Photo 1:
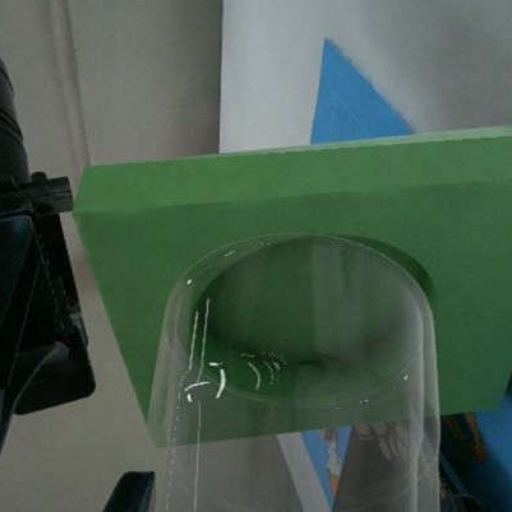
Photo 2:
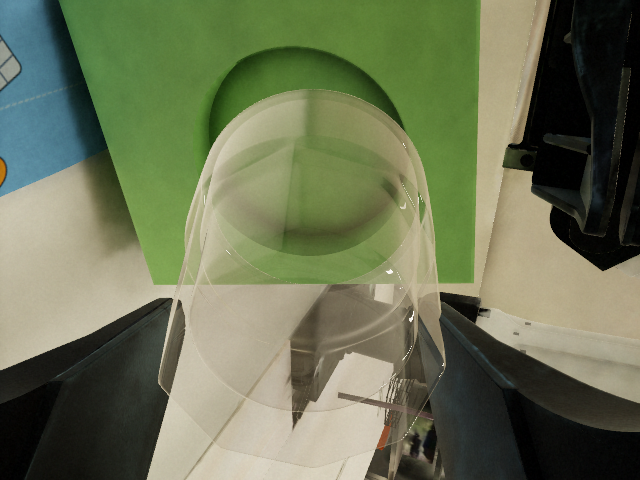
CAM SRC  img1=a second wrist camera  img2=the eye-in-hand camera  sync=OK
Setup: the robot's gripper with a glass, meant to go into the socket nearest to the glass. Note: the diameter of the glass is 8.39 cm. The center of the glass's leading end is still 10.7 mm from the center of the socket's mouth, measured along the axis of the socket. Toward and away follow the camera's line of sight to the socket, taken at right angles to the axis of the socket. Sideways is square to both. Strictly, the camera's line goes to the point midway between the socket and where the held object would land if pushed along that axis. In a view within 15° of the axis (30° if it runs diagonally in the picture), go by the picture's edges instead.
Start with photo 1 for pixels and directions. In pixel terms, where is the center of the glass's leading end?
(299, 331)
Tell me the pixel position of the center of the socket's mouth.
(316, 327)
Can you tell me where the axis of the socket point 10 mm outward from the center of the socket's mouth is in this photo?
(320, 350)
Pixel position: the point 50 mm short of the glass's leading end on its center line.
(291, 481)
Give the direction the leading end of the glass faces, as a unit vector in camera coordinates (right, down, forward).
[0.01, -0.65, 0.76]
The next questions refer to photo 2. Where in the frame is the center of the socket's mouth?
(297, 162)
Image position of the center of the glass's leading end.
(314, 200)
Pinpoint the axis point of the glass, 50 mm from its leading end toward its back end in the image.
(307, 274)
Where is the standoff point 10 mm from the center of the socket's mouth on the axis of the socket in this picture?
(292, 171)
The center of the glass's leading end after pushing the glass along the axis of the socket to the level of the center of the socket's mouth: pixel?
(318, 188)
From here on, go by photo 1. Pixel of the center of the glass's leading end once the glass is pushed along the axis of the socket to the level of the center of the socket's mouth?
(296, 306)
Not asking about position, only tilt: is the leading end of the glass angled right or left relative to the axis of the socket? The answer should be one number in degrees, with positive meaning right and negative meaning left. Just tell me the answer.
8
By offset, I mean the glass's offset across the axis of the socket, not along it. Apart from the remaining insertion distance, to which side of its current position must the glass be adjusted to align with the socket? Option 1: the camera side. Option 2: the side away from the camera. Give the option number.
2
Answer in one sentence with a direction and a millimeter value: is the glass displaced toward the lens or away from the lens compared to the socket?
It is displaced 12 mm toward the lens.
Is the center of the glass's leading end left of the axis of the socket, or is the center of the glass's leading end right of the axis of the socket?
Left
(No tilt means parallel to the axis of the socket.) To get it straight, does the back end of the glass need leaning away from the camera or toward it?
Away from the camera
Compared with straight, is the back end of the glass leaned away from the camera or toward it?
Toward the camera
